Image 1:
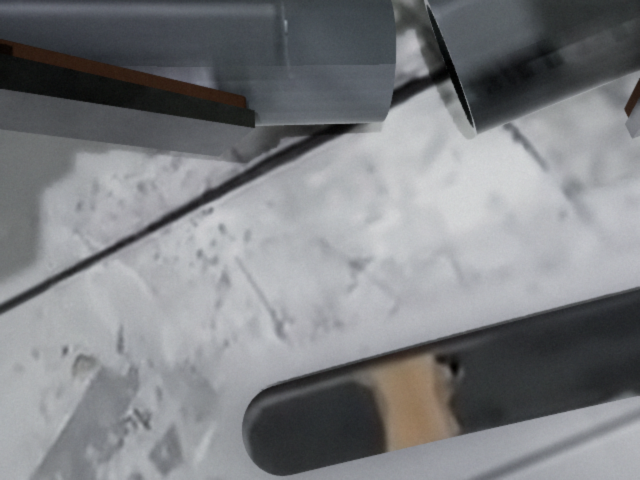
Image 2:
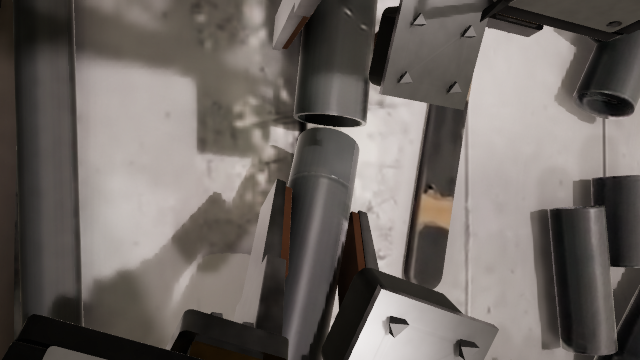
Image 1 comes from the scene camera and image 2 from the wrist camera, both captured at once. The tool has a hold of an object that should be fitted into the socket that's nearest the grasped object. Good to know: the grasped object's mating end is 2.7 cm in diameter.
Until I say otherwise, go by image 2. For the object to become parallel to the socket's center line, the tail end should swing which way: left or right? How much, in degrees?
right, 6°
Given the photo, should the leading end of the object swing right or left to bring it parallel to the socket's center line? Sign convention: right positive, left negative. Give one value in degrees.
-6
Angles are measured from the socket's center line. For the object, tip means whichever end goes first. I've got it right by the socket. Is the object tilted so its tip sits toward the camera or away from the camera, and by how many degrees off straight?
Tip away from the camera, 27°
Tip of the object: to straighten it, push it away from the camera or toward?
Toward
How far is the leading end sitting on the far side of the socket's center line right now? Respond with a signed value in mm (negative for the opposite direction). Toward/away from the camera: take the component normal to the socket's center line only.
-10.9
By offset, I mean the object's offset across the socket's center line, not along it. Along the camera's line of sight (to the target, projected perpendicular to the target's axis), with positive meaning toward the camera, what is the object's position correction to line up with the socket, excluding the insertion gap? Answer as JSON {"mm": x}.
{"mm": -10.9}
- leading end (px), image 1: (382,59)
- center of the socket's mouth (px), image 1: (452,66)
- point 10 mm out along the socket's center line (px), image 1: (410,84)
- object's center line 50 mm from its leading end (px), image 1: (144,56)
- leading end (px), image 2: (328,146)
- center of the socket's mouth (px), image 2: (329,119)
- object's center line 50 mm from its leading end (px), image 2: (304,253)
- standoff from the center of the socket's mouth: 13.5 mm
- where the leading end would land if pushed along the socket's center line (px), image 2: (331,115)
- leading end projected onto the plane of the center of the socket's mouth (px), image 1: (441,32)
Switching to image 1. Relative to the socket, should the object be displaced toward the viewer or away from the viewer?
Away from the viewer
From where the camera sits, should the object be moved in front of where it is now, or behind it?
behind
